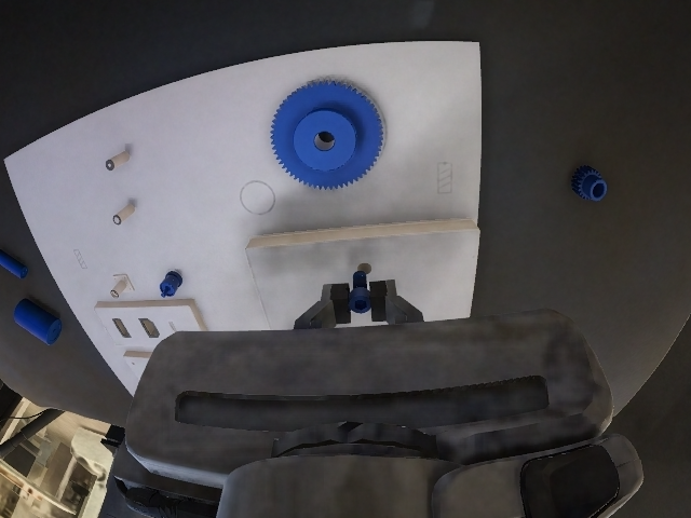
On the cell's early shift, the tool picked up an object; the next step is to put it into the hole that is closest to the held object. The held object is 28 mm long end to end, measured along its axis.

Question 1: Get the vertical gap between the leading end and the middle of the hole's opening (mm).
9.7 mm
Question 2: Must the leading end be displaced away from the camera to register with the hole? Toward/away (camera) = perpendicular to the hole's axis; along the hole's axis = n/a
yes
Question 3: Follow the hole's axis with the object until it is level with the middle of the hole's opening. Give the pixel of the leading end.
[359, 266]
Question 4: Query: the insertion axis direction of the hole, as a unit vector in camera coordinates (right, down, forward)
[0.03, -0.53, 0.85]
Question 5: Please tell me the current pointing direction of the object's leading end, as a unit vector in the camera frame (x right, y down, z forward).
[0.04, -0.54, 0.84]
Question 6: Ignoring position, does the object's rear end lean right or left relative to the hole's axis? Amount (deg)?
left, 1°
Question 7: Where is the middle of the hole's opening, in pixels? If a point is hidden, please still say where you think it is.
[364, 268]
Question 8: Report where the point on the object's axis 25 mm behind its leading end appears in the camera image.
[359, 301]
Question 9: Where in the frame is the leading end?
[359, 275]
